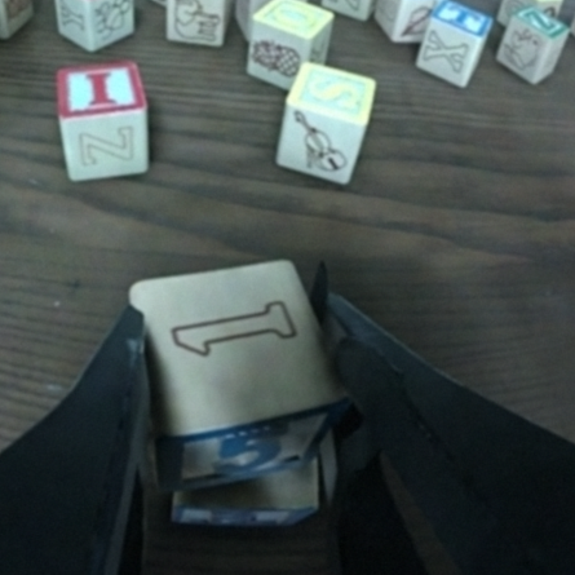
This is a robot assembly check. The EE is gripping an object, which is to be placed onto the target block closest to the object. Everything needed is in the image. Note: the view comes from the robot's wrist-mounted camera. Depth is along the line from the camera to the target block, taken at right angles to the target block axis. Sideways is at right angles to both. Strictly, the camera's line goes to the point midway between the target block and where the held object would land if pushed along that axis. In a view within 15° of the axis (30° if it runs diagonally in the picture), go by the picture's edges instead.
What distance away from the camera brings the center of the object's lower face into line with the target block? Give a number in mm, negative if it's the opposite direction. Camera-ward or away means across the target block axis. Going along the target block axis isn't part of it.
-1.4

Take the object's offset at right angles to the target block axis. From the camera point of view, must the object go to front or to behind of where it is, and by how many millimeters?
To front, 1.4 mm

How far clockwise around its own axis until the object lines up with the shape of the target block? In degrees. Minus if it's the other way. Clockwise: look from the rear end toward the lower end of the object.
15
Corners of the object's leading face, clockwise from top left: [137, 365], [270, 343], [312, 463], [159, 495]

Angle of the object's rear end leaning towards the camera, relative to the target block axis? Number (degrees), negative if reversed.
-6

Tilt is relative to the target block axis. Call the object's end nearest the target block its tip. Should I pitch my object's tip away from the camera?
Yes.

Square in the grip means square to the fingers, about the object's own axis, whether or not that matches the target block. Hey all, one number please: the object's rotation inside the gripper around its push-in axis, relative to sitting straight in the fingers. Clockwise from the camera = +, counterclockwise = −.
-10°
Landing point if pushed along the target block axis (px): [218, 424]
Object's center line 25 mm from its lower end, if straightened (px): [234, 368]
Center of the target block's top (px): [250, 442]
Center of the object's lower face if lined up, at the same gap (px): [254, 434]
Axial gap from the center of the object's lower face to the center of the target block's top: 6.4 mm

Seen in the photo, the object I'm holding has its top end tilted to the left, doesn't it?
Yes

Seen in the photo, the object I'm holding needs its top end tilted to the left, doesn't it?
No
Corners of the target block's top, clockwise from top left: [187, 375], [313, 379], [318, 509], [176, 507]
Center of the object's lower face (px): [220, 415]
